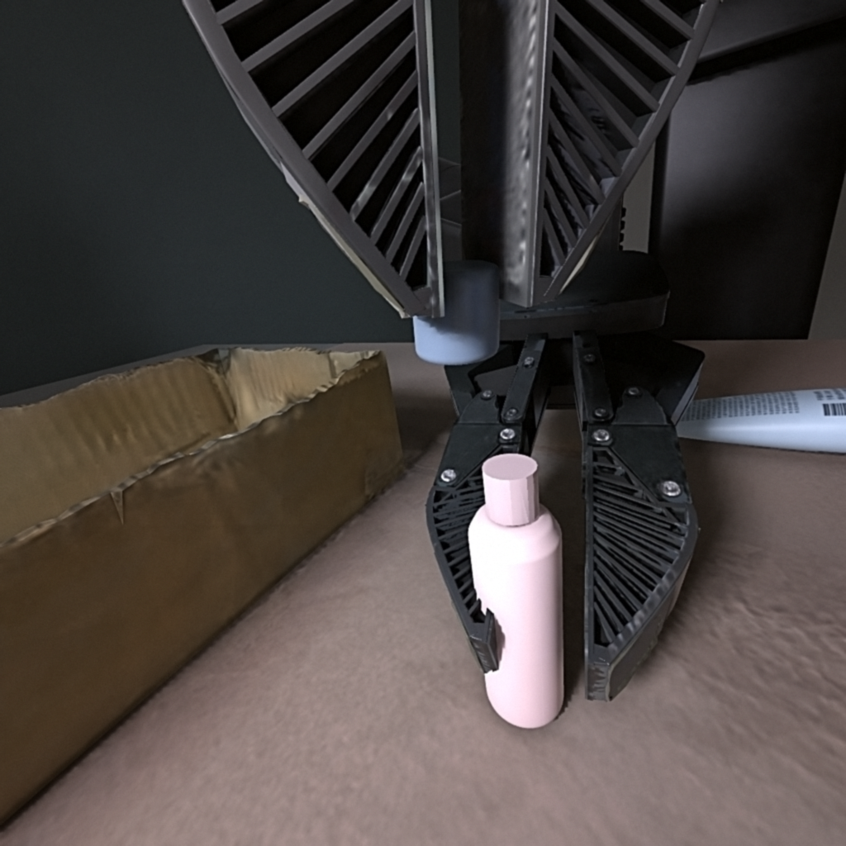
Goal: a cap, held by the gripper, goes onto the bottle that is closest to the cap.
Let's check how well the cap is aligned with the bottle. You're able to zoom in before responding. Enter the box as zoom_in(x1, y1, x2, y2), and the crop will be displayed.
zoom_in(330, 180, 680, 530)
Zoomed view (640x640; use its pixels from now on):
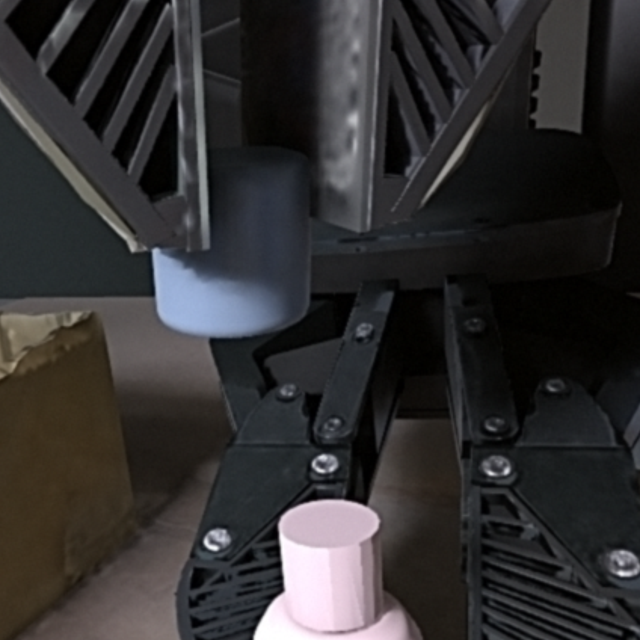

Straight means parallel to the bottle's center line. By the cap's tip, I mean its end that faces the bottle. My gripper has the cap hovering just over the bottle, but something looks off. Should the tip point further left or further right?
Further right.

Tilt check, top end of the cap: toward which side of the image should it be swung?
Left

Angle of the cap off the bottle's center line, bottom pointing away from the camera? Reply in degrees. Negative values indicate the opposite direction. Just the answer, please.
6.2

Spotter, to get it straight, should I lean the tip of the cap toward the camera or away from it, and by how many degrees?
Toward the camera, 6.2°

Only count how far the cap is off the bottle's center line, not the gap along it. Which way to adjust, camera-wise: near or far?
Far.

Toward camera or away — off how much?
3 mm toward the camera.

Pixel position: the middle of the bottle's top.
(328, 522)

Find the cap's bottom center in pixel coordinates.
(232, 314)

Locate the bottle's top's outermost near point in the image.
(332, 548)

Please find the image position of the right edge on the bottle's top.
(379, 518)

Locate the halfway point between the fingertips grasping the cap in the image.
(230, 219)

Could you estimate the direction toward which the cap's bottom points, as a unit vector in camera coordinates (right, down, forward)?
[0.07, 0.87, 0.48]

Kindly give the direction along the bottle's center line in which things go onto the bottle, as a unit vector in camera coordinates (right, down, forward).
[0.14, 0.92, 0.37]

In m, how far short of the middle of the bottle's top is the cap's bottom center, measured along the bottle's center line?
0.026 m

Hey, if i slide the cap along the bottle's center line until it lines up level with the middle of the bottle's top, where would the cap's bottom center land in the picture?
(256, 539)

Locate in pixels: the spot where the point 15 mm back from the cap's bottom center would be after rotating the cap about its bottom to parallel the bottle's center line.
(216, 156)
